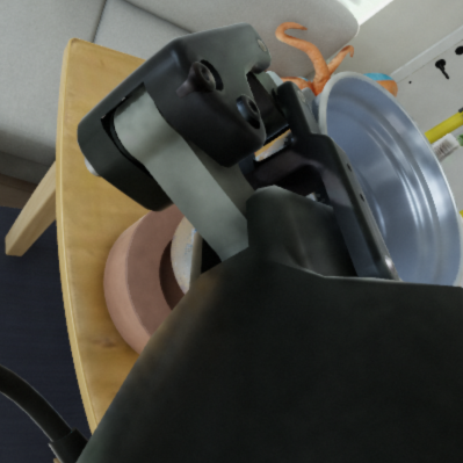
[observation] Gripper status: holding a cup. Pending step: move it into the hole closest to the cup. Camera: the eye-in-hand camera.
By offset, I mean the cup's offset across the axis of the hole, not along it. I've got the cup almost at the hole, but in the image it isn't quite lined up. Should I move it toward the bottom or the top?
bottom
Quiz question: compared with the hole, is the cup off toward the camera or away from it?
Toward it
